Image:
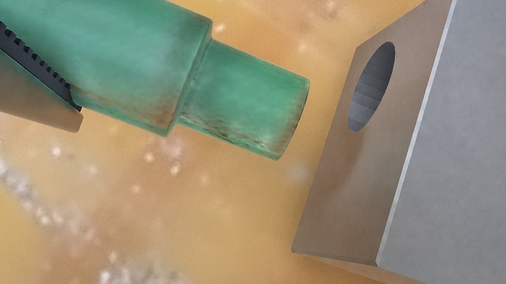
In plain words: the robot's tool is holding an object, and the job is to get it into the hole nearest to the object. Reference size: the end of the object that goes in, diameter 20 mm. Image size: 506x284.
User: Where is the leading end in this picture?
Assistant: (293, 120)
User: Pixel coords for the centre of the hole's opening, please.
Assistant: (370, 86)
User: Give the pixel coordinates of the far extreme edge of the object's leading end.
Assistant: (288, 116)
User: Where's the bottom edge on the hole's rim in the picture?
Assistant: (351, 132)
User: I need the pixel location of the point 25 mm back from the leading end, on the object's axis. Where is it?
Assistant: (185, 78)
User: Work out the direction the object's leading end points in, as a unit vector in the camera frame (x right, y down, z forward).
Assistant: [0.91, 0.35, 0.21]
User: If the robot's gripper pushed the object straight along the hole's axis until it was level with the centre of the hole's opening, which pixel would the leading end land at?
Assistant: (357, 146)
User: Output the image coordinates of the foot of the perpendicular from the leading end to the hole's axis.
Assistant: (309, 60)
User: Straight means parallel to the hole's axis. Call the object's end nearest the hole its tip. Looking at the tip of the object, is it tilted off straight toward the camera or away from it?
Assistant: Toward
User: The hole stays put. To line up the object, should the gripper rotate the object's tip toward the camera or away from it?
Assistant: Rotate the tip 4° away from the camera.
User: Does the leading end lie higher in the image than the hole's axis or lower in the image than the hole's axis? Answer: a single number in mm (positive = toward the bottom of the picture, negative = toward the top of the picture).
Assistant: 14.0
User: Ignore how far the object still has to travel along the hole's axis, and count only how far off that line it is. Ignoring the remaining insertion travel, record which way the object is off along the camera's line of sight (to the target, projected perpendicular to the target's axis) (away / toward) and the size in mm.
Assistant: Toward, 8.7 mm
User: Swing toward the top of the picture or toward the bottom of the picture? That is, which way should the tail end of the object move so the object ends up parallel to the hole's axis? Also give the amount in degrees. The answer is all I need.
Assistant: 1° up
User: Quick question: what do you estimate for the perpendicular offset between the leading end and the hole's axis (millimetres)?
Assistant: 16.4
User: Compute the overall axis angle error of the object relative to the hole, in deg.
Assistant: 4
